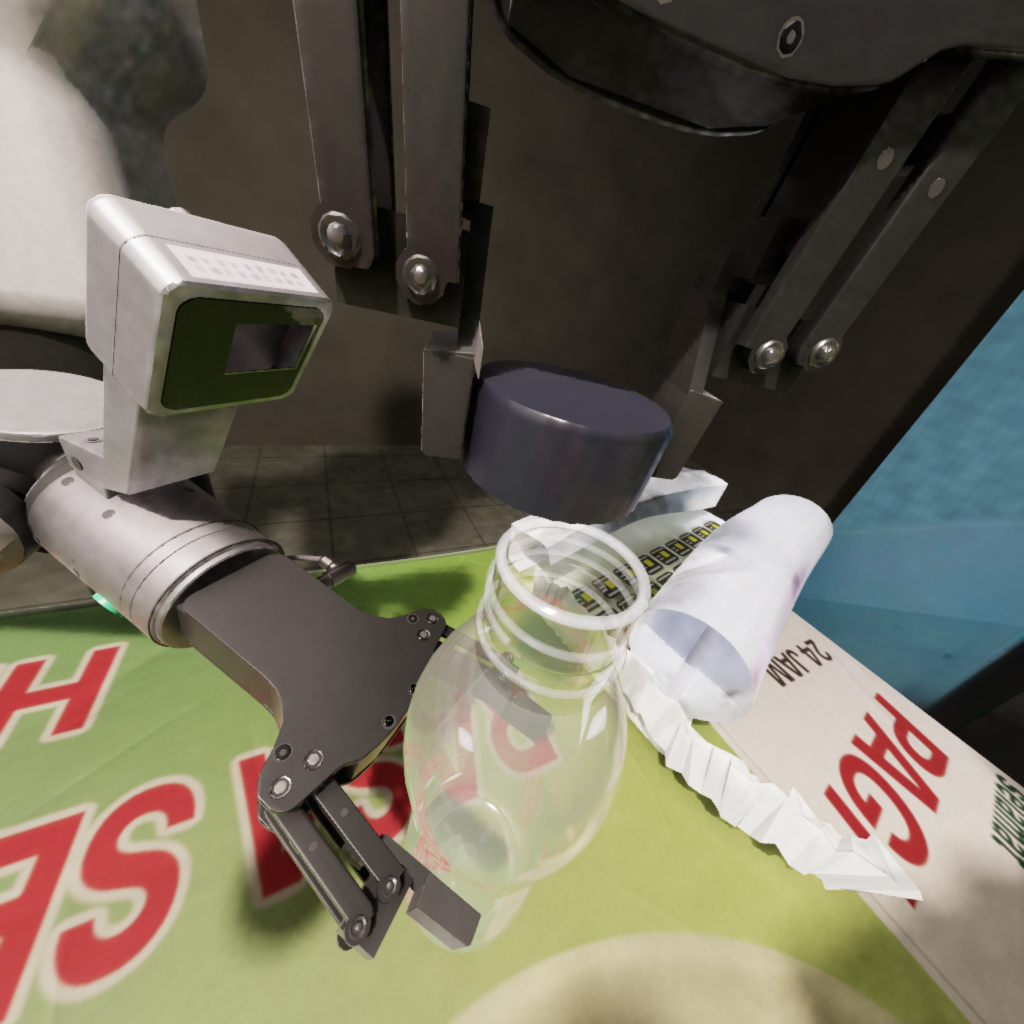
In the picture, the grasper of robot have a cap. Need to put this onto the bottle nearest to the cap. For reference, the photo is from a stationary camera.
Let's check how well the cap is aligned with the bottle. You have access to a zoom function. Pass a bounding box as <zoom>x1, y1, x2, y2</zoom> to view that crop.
<zoom>360, 380, 720, 740</zoom>
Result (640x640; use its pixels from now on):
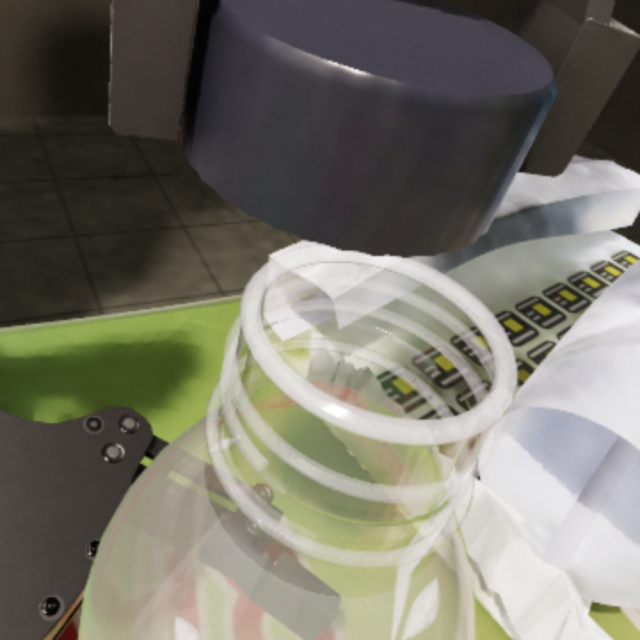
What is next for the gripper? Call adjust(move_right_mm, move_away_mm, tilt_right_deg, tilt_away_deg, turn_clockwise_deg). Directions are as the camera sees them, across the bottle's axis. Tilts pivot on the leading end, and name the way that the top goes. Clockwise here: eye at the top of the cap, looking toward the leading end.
adjust(10.9, -12.3, -2, 2, 0)
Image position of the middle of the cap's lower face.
(339, 158)
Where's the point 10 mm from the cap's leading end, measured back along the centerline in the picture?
(362, 84)
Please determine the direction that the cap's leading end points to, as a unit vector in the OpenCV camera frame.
[-0.21, 0.80, 0.57]
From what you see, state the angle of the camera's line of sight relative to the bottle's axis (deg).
53.7
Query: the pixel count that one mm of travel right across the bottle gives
8.6
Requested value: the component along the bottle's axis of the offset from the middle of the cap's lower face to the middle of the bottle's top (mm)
13
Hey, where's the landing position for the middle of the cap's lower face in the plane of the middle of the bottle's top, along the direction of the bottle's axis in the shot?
(316, 242)
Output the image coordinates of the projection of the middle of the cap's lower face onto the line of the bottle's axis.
(415, 229)
